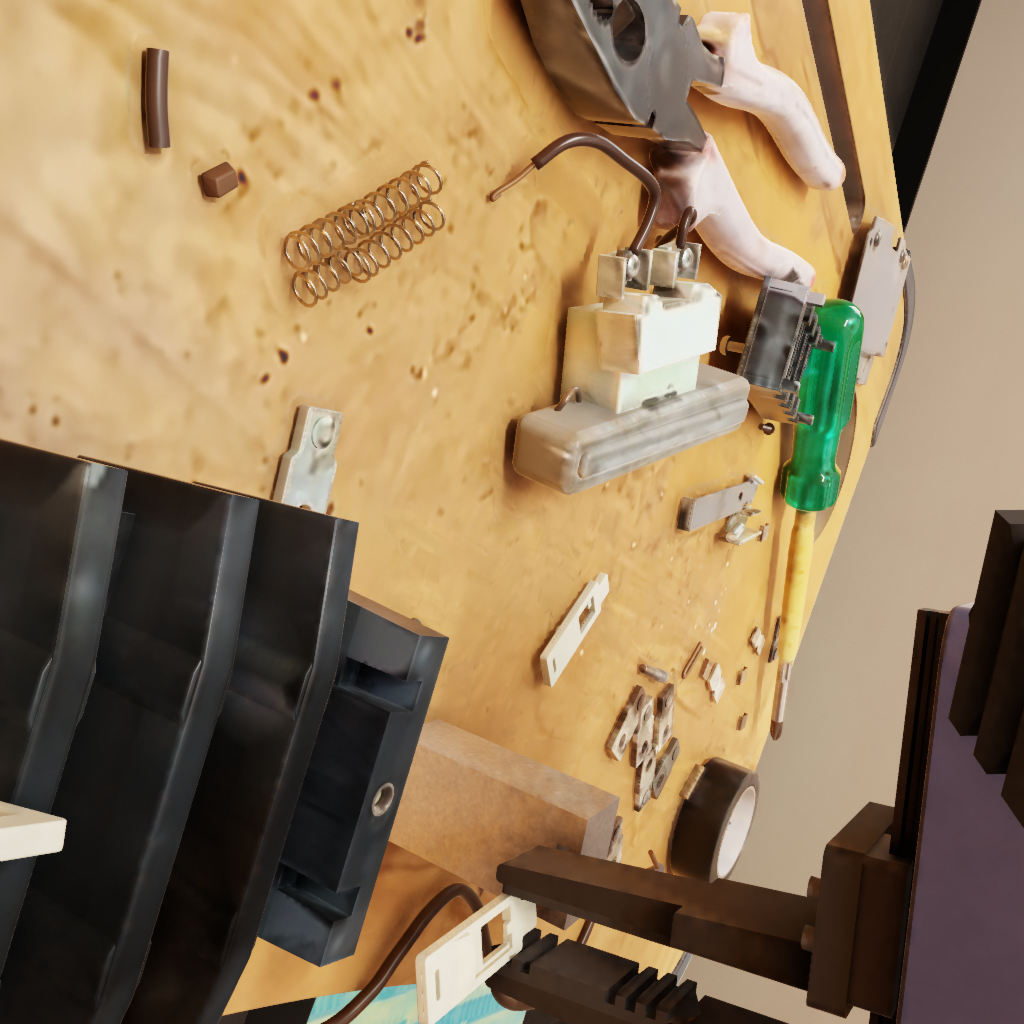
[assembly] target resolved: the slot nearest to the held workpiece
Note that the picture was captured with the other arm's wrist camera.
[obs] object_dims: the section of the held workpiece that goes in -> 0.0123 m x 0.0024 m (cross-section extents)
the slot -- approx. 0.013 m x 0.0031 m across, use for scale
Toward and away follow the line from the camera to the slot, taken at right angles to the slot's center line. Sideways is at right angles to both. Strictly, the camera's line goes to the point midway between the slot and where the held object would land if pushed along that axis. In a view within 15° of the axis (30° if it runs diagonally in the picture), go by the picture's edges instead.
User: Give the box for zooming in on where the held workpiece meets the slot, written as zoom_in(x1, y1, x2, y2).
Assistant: zoom_in(390, 804, 610, 1024)
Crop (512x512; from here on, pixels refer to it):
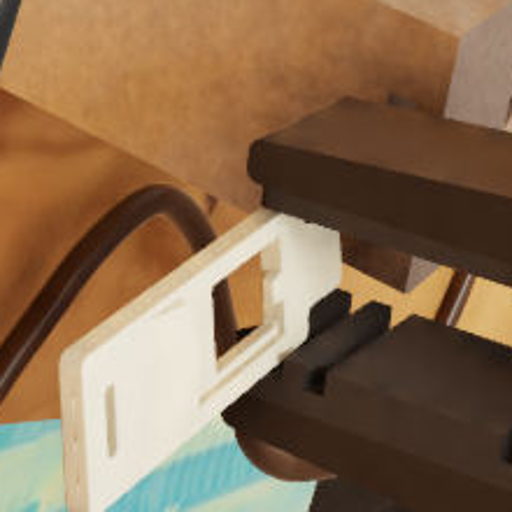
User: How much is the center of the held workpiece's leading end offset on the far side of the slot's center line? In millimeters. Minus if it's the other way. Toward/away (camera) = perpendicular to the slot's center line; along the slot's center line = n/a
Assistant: 1.8
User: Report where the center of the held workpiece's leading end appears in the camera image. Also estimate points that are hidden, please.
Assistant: (329, 238)
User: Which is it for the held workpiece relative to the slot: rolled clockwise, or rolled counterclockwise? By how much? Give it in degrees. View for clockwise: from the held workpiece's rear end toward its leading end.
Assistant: Counterclockwise, 16.0°
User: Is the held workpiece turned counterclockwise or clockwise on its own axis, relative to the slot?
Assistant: Counterclockwise
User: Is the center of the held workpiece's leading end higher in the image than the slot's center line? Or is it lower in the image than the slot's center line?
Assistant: Lower
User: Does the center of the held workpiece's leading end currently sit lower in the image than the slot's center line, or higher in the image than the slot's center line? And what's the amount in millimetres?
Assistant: Lower, 2.1 mm
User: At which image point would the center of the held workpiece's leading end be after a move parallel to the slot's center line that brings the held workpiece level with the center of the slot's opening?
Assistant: (390, 191)
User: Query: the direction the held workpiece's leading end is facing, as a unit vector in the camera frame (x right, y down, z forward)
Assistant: [0.50, -0.06, 0.86]
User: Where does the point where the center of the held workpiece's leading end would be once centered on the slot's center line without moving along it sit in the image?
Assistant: (328, 208)
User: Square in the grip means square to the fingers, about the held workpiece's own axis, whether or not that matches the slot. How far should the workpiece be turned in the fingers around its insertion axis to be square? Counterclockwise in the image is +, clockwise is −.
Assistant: -7.3°
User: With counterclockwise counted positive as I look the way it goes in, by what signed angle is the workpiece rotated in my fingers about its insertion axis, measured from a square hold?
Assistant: 7.3°
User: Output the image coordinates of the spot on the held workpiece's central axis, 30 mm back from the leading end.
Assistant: (141, 385)
